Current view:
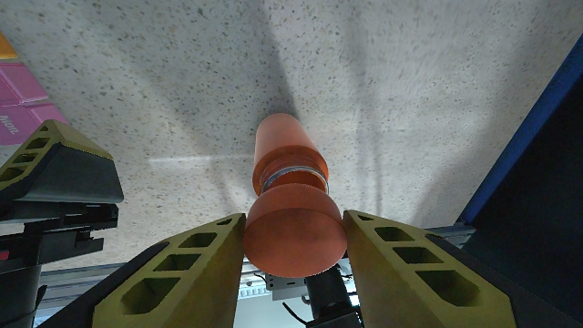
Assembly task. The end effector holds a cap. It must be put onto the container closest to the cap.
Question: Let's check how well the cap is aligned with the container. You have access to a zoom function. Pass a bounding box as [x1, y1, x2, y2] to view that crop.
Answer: [250, 130, 370, 250]
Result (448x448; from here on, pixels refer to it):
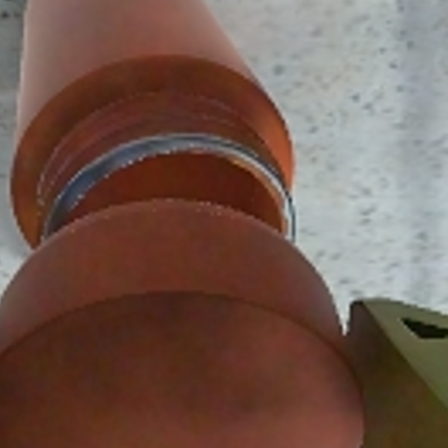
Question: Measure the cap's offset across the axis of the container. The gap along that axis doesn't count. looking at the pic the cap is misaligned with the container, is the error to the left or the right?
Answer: to the left
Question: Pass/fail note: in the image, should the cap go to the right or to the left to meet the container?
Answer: To the right
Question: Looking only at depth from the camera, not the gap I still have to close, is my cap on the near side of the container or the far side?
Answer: It's on the far side.
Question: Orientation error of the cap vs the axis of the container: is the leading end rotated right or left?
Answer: Right
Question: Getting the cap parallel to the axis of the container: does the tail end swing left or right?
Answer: Right
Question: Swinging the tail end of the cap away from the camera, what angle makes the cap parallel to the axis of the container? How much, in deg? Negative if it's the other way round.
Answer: 3
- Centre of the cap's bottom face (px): [165, 334]
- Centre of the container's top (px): [172, 251]
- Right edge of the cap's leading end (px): [328, 310]
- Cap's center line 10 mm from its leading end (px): [167, 389]
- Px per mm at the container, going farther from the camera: 4.9
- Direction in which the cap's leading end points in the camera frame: [-0.02, -0.47, 0.88]
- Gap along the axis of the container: 9.2 mm
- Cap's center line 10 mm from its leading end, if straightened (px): [176, 389]
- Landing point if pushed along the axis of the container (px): [156, 292]
